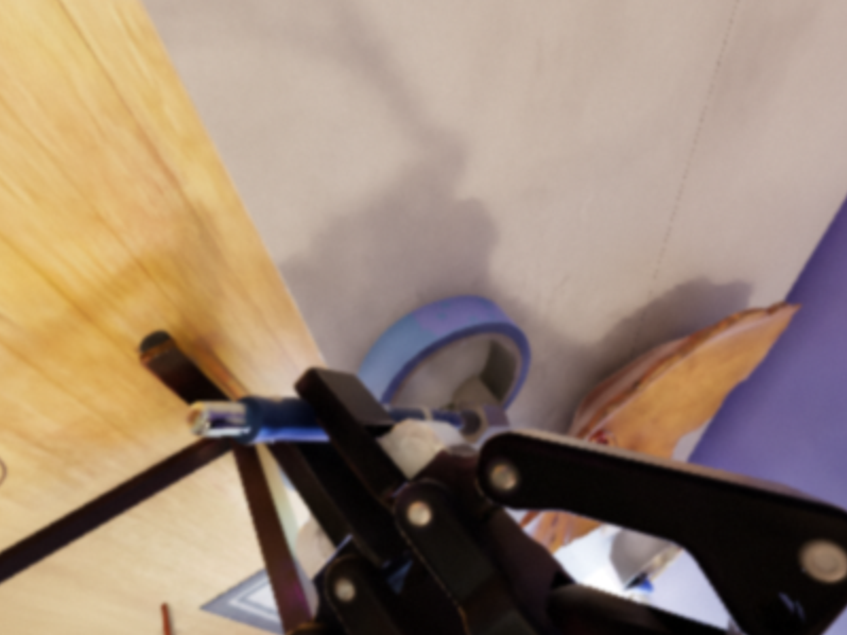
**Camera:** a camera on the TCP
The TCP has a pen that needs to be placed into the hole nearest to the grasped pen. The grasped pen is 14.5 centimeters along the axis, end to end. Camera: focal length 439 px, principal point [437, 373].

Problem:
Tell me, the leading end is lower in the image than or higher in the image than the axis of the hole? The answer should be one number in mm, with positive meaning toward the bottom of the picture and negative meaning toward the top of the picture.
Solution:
0.0
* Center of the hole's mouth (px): [467, 422]
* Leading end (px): [463, 422]
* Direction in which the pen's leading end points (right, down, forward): [0.39, 0.11, 0.91]
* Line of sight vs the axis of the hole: 18.9°
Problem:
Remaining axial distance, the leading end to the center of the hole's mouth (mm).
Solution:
Unclear from this far: probably 0 to 9 mm. A closer look would settle it.
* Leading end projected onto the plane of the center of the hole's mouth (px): [464, 422]
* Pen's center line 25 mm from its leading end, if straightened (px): [443, 421]
